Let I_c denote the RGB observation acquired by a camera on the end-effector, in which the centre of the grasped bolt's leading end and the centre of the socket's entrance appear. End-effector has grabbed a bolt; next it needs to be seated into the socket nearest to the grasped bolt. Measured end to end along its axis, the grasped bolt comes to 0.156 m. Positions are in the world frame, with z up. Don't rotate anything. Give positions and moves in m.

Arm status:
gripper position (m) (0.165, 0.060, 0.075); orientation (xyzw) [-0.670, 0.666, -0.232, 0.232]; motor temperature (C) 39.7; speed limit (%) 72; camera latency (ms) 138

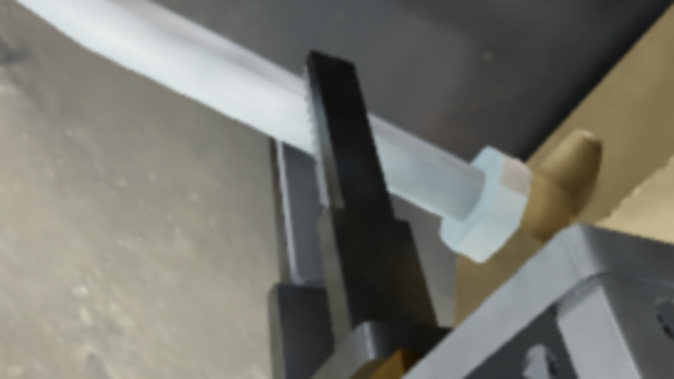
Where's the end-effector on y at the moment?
0.060
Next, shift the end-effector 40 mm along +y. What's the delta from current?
(0.000, 0.040, 0.000)
